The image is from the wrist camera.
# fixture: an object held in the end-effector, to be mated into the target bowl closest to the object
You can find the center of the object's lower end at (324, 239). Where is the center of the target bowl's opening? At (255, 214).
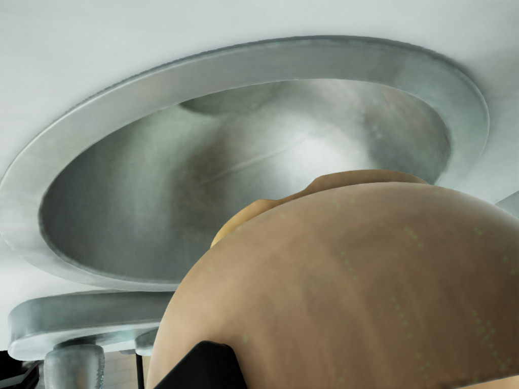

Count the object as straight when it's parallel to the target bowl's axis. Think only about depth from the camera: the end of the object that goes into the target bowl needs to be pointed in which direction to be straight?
Toward the camera

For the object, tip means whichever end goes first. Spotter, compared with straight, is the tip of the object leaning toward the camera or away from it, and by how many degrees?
Away from the camera, 7°

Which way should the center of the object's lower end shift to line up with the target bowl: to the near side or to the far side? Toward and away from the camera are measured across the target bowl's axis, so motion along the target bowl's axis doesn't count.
Far side

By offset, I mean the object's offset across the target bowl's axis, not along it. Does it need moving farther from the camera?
Yes.

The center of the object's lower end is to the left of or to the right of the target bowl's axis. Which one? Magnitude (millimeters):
Right, 21 mm

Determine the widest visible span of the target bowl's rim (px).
417 px

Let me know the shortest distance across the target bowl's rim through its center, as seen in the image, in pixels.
183 px

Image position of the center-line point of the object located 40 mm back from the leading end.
(363, 365)

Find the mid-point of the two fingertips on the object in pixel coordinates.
(205, 374)

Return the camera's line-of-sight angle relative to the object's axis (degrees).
64 deg

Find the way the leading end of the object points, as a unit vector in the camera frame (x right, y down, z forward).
[-0.19, -0.81, 0.55]

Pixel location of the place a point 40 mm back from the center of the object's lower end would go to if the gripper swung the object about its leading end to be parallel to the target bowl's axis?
(361, 368)

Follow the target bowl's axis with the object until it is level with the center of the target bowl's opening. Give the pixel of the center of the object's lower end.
(308, 185)
